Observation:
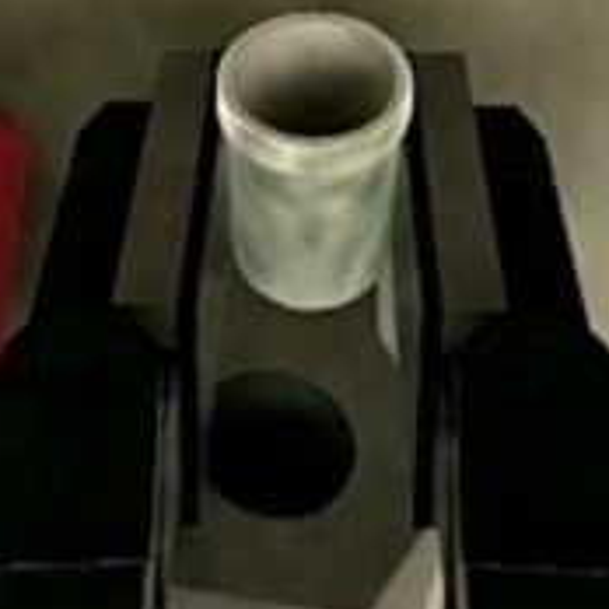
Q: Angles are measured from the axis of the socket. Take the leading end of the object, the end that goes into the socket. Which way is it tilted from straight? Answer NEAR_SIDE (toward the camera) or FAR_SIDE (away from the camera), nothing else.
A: FAR_SIDE
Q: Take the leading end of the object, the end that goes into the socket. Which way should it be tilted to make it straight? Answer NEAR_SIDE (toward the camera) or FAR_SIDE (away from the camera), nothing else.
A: NEAR_SIDE
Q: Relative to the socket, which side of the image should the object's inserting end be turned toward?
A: Left
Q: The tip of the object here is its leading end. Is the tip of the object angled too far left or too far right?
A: Too far right
